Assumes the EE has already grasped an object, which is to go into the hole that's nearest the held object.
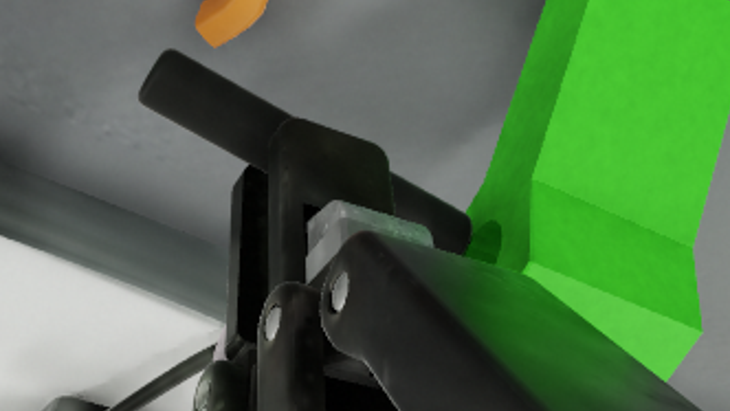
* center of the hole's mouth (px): (481, 254)
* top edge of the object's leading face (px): (472, 217)
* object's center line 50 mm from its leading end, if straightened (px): (223, 148)
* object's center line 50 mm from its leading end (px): (236, 120)
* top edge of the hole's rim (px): (495, 219)
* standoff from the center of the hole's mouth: 2.3 mm
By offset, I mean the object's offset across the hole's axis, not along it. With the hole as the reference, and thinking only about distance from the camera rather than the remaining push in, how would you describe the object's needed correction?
Closer to the camera
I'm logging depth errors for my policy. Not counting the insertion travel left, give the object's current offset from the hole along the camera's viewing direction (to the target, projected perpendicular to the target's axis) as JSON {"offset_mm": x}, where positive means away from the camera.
{"offset_mm": 6.5}
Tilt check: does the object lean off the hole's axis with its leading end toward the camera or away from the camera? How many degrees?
toward, 2.4°
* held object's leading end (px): (459, 244)
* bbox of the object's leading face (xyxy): [442, 218, 476, 271]
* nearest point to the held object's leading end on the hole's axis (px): (471, 250)
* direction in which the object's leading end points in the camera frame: [0.85, 0.49, 0.20]
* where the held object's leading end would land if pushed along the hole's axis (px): (469, 248)
